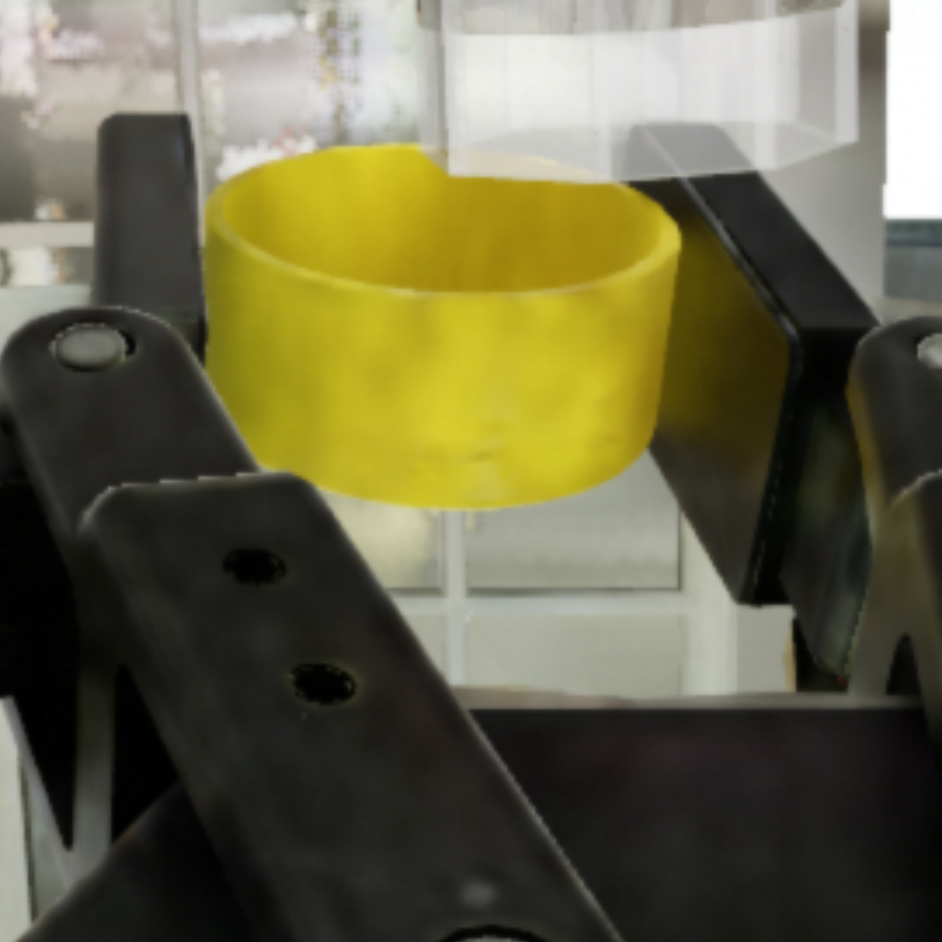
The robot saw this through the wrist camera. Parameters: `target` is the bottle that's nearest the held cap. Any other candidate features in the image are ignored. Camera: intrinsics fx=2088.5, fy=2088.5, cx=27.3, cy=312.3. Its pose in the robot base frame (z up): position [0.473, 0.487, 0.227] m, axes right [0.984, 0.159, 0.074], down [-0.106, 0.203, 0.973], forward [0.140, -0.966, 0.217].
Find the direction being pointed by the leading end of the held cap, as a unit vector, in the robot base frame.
[0.04, 0.18, -0.98]
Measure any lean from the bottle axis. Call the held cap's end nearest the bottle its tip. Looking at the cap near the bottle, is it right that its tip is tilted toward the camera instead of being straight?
Yes
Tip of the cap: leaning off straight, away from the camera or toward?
Toward
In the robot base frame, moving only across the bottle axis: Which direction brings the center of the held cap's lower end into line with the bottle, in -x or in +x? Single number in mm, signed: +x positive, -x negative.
10.7
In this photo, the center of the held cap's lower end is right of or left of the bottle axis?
Left
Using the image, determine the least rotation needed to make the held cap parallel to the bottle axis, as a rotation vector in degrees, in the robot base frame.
[-10, 3, 0]
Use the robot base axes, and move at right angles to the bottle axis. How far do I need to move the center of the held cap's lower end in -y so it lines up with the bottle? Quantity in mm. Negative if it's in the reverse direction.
-9.1
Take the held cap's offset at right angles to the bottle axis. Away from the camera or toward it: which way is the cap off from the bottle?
away
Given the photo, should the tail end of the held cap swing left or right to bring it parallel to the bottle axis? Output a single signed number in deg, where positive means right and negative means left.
6
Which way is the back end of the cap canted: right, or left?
It's canted left.
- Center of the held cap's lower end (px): x=438, y=213
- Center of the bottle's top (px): x=630, y=149
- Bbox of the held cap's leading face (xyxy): [204, 142, 679, 300]
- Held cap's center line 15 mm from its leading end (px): x=423, y=399
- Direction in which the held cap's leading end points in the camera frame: [0.00, -0.93, -0.38]
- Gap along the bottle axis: 4.9 mm
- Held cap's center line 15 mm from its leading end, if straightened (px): x=444, y=410
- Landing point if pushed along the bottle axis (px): x=436, y=147
